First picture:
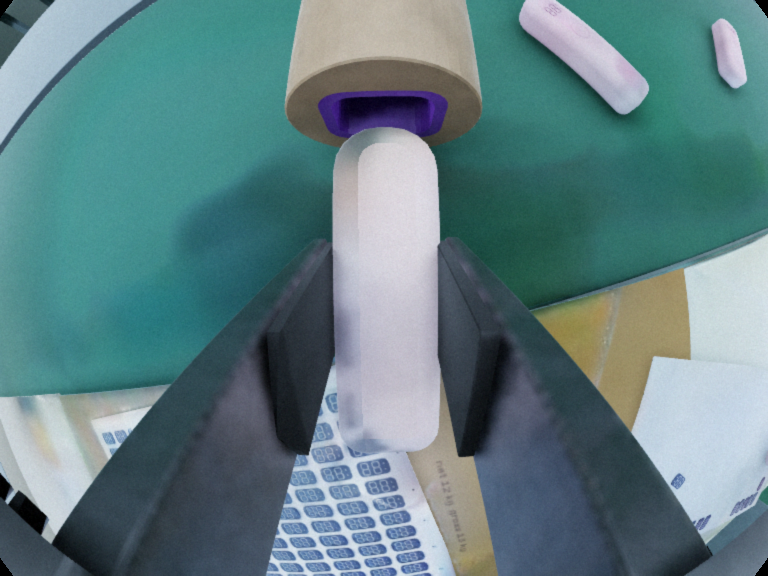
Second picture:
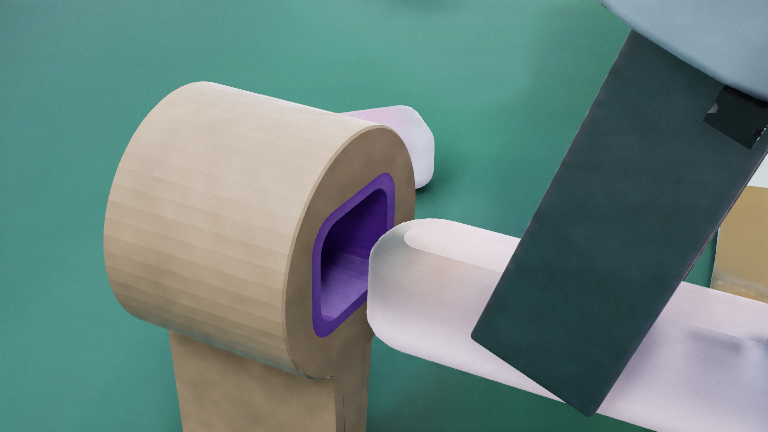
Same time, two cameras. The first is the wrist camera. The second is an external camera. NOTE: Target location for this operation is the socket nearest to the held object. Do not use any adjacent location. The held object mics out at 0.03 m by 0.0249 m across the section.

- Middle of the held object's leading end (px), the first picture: (384, 137)
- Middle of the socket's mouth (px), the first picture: (383, 117)
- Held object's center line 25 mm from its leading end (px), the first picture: (385, 213)
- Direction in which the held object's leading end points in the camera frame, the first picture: [-0.01, -1.00, -0.03]
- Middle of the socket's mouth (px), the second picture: (355, 254)
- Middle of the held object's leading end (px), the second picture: (377, 270)
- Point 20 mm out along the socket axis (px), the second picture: (431, 276)
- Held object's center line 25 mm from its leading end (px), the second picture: (475, 299)
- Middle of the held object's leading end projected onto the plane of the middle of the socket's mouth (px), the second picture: (355, 264)
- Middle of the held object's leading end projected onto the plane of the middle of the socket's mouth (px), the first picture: (384, 121)

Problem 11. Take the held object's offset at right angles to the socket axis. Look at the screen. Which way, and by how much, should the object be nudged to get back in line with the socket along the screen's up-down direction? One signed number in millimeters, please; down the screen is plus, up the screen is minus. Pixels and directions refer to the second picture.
-2.2 mm

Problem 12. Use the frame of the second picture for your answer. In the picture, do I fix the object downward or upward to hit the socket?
Fix it upward in the picture.

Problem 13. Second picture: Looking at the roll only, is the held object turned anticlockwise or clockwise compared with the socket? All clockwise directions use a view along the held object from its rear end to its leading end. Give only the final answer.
Clockwise

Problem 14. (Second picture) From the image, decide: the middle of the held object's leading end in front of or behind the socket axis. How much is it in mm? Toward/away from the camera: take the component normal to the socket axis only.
1.6 mm behind

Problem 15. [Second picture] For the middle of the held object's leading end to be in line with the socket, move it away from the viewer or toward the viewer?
Toward

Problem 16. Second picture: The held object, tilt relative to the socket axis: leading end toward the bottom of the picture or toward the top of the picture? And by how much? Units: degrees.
1° down

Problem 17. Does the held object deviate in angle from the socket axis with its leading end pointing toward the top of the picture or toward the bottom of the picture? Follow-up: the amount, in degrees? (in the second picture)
1° down

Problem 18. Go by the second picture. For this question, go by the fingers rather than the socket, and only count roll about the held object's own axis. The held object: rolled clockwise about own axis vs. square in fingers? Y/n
Yes

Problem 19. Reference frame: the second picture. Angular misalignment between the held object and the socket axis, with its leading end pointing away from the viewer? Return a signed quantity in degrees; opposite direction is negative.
0

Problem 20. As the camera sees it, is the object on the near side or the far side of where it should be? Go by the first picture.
the far side

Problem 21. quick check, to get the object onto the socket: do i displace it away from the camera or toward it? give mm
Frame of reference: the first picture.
toward the camera, 2.8 mm

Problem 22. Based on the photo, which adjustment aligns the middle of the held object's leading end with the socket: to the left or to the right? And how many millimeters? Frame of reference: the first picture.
0.1 mm left
